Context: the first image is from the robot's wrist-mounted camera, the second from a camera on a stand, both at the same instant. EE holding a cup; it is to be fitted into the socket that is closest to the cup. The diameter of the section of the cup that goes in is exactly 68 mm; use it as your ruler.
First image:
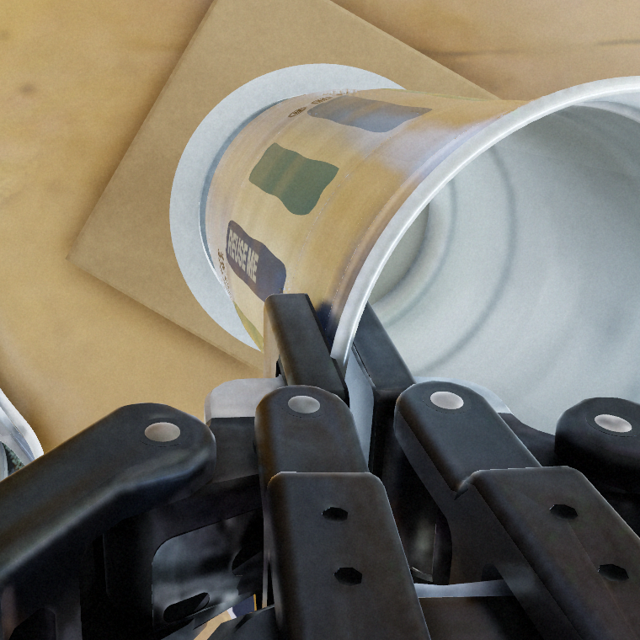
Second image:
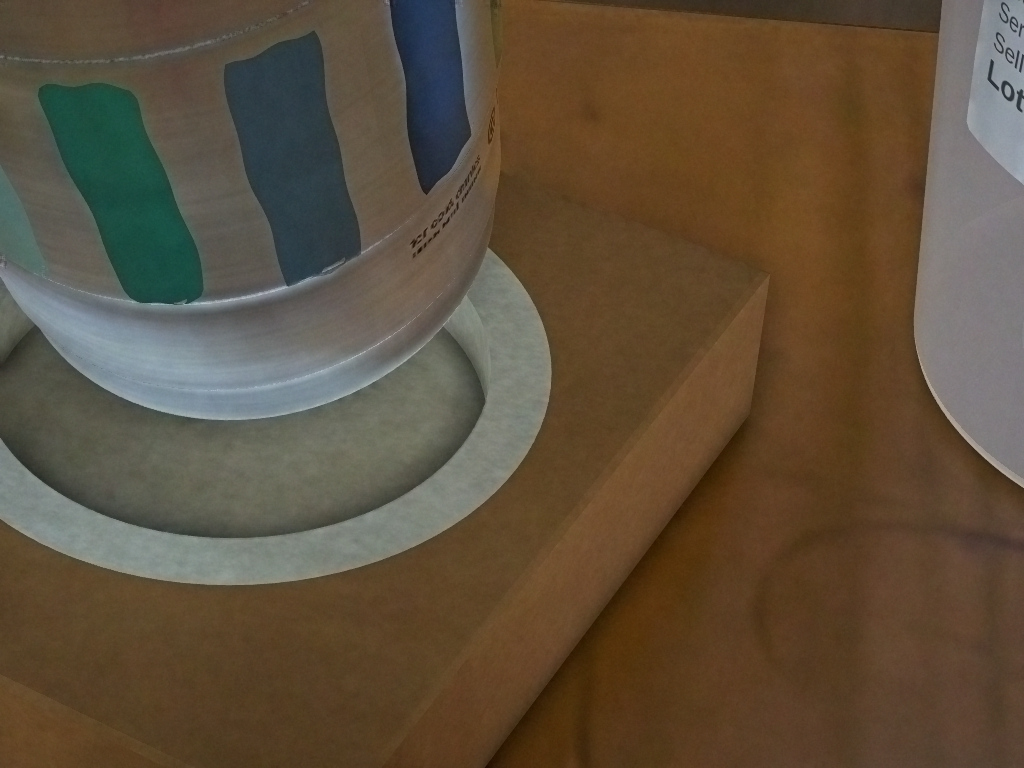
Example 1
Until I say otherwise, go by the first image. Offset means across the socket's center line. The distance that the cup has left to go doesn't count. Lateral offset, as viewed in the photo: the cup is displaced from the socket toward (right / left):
Left

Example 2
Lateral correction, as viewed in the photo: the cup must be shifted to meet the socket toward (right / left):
Right

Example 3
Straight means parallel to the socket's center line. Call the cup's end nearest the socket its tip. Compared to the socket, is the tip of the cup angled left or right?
Left.

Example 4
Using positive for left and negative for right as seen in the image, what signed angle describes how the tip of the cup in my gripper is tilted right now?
15°

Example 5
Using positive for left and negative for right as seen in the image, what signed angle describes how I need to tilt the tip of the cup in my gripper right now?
-15°

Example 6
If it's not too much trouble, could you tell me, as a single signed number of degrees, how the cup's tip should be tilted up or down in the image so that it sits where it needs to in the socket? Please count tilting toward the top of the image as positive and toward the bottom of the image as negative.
-9°

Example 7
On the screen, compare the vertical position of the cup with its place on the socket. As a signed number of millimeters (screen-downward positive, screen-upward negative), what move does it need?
+2.7 mm

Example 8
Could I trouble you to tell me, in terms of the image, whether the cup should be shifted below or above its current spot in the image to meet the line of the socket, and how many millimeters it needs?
Below, 2.7 mm

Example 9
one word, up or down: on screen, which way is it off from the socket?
up
